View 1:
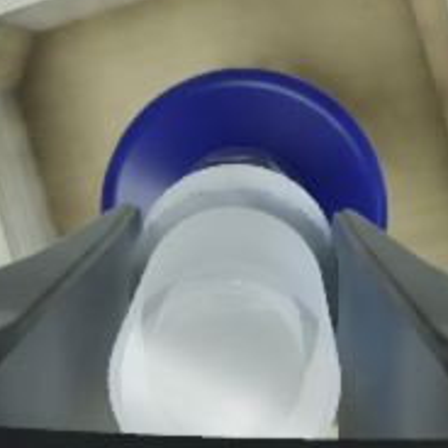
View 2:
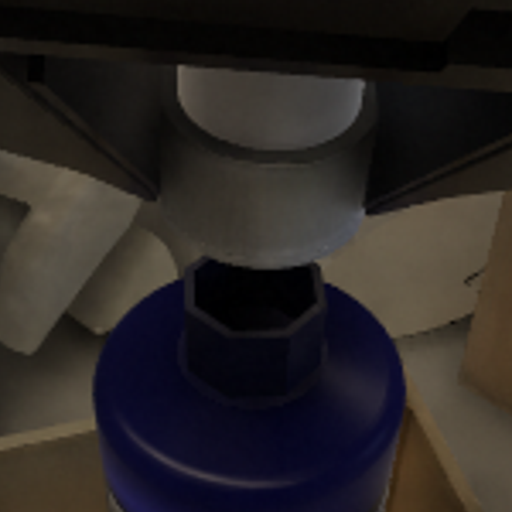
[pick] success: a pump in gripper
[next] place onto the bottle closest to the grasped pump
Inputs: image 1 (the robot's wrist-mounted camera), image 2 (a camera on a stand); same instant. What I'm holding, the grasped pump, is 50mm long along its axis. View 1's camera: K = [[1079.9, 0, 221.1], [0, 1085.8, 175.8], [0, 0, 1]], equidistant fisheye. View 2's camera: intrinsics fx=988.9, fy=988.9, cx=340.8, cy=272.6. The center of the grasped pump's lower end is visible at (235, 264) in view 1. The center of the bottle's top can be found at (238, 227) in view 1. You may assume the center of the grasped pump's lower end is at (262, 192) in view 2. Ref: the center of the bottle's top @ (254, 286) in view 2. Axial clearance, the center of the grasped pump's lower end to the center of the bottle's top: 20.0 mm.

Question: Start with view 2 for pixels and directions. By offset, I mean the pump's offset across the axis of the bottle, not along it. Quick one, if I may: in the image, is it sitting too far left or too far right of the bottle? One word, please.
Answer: right
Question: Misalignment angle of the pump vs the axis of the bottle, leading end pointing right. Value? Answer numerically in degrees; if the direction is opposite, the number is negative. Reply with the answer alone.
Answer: -1
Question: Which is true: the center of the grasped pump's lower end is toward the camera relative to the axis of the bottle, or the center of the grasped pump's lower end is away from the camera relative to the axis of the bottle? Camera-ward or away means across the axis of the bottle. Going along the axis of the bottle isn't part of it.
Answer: toward
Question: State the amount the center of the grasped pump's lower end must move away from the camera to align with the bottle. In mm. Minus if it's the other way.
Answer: 2.9
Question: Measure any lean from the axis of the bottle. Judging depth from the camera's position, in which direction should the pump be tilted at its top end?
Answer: Away from the camera's position
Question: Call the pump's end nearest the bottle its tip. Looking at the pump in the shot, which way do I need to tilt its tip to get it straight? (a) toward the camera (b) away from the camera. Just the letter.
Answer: a
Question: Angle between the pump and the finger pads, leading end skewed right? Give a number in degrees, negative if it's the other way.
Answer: 1
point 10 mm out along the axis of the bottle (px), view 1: (235, 234)
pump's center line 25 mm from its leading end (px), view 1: (231, 314)
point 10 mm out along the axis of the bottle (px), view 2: (256, 235)
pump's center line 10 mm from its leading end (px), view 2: (267, 134)
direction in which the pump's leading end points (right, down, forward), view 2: [-0.11, 0.67, 0.73]
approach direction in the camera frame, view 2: [-0.09, 0.73, 0.67]
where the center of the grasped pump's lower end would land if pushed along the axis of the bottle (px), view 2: (258, 300)
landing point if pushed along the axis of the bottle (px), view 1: (241, 246)
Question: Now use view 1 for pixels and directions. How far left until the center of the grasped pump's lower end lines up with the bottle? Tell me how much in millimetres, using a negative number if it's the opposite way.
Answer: 0.5
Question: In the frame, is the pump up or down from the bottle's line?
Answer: It's down from the line in the frame.
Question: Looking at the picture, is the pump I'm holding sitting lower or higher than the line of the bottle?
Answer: lower
